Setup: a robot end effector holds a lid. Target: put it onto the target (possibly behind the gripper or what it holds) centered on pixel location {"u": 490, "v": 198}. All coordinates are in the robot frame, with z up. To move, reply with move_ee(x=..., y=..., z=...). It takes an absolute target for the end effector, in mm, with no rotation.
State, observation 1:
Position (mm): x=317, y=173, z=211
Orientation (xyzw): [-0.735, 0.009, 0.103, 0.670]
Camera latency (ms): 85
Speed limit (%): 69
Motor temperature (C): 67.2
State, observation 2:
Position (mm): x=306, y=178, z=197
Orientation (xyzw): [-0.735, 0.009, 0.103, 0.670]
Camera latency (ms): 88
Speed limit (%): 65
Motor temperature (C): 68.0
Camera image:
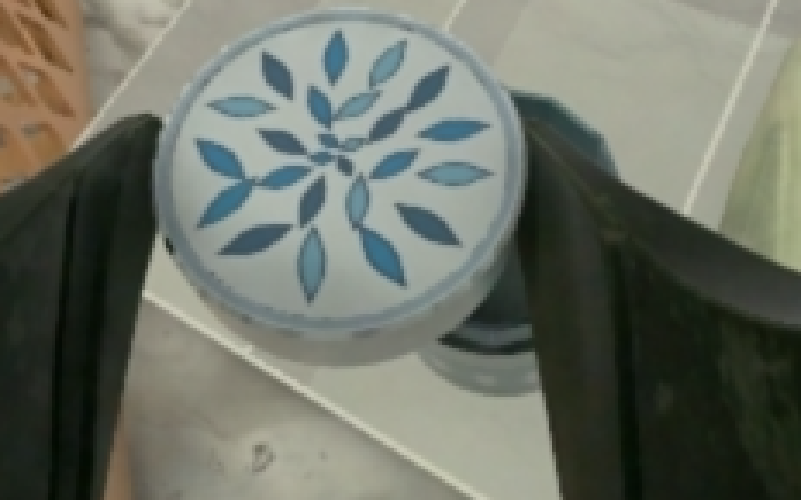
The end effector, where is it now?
x=306, y=178, z=197
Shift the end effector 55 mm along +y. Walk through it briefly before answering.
Now at x=306, y=178, z=197
Move by x=0, y=55, z=0
x: 306 + 0 = 306
y: 178 + 55 = 233
z: 197 + 0 = 197
=> move_ee(x=306, y=233, z=197)
